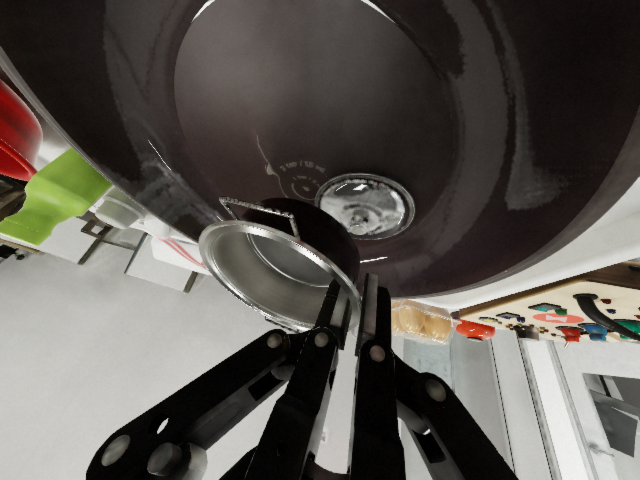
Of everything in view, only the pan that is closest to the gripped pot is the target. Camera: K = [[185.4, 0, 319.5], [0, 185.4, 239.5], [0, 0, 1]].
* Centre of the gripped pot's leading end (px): [300, 249]
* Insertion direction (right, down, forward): [0.25, -0.83, 0.49]
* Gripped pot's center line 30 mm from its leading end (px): [281, 283]
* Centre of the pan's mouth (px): [286, 230]

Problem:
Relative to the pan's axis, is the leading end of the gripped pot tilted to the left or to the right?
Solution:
Right

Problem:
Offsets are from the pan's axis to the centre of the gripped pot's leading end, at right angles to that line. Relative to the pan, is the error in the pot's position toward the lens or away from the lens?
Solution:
Toward the lens
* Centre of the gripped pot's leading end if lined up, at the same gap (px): [280, 246]
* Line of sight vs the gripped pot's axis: 53°

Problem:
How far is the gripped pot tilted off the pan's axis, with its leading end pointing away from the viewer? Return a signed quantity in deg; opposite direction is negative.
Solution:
12
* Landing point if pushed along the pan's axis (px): [306, 232]
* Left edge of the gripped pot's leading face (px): [248, 221]
